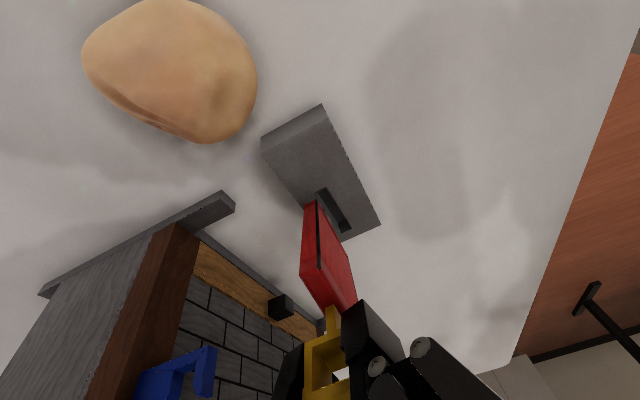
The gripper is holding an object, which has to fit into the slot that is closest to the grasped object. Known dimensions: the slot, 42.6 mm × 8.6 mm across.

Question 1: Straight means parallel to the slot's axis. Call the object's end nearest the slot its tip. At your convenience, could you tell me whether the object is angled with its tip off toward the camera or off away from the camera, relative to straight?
Away

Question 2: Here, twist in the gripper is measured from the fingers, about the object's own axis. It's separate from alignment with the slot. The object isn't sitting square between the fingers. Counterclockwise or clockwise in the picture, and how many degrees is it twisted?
Clockwise, 15.4°

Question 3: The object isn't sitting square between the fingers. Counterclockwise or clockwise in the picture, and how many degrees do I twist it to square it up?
Counterclockwise, 15.4°

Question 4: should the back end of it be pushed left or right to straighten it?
right

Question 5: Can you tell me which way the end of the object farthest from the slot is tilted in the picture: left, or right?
Left

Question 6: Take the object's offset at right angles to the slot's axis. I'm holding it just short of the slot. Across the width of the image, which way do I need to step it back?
To the right.

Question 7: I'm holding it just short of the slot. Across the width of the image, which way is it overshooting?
To the left.

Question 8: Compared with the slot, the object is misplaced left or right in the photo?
Left
